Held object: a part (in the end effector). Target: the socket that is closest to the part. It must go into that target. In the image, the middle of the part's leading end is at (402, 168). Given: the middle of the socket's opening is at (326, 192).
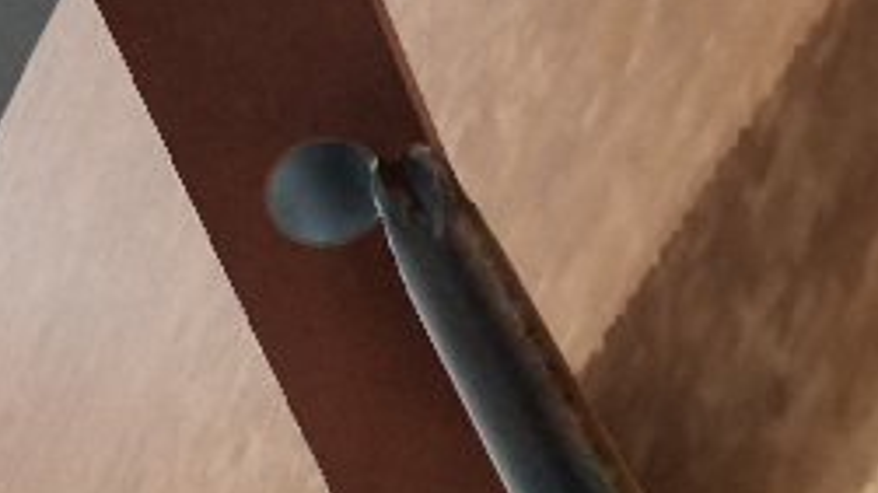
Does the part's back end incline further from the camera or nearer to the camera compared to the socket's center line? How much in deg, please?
Further, 4.6°
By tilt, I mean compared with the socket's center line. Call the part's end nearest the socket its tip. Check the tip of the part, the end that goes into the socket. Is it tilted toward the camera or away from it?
Toward the camera
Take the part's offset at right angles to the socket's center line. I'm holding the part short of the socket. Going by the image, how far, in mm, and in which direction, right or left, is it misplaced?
3.8 mm, right
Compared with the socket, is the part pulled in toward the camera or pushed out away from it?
Pulled in
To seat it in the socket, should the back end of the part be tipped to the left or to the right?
left
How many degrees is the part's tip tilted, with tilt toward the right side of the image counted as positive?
-5.1°
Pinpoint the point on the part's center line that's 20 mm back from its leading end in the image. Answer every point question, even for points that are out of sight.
(522, 395)
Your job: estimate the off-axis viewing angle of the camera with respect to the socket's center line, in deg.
28.4°
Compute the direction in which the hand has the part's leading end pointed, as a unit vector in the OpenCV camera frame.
[-0.38, -0.54, 0.75]
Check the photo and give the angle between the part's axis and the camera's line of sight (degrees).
33.5°
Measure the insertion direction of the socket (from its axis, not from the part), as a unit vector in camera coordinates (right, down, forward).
[-0.28, -0.50, 0.82]
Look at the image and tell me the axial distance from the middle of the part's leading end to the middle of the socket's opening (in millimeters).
2.1 mm
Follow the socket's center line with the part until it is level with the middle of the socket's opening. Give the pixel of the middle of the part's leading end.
(395, 150)
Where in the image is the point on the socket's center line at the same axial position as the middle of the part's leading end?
(332, 211)
